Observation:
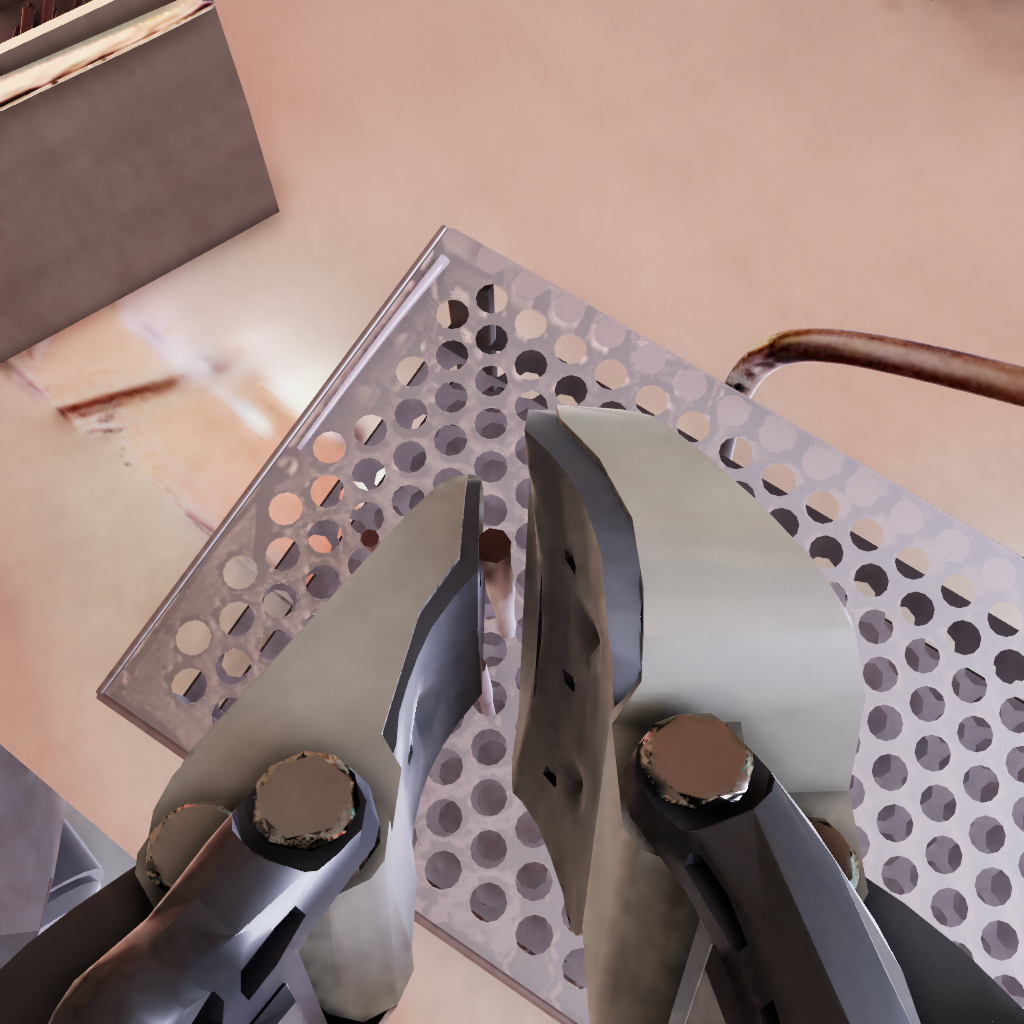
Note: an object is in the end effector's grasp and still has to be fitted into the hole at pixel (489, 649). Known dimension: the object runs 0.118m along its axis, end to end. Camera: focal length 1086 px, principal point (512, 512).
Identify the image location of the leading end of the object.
(507, 631)

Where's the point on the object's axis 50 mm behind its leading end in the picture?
(504, 608)

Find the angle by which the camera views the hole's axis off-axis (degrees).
8.5°

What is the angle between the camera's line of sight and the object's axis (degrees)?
4.2°

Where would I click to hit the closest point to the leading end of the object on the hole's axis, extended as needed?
(486, 632)

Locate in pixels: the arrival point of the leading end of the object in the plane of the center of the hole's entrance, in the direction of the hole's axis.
(508, 648)

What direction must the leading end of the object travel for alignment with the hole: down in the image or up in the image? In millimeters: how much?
0 mm

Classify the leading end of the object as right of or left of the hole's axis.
right

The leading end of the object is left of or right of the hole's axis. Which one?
right

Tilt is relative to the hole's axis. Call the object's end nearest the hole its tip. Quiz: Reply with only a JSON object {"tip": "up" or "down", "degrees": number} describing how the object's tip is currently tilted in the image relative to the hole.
{"tip": "up", "degrees": 5.1}

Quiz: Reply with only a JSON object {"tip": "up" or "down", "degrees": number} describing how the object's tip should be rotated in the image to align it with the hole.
{"tip": "down", "degrees": 5.1}
